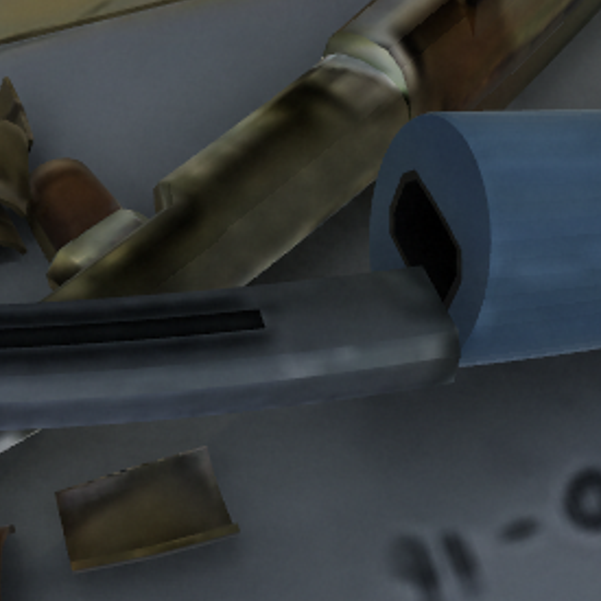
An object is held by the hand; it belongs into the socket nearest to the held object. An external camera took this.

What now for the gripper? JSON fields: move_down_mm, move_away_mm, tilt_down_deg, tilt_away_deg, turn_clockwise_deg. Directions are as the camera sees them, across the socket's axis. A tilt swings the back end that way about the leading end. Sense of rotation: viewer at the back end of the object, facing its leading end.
{"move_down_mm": -6.3, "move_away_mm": 6.1, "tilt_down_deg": -4, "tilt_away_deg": -8, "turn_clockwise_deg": 8}
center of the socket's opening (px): (423, 241)
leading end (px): (433, 323)
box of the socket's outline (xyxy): [394, 179, 456, 305]
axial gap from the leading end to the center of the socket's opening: 2.7 mm
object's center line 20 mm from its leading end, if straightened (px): (169, 338)
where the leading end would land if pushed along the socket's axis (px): (465, 320)
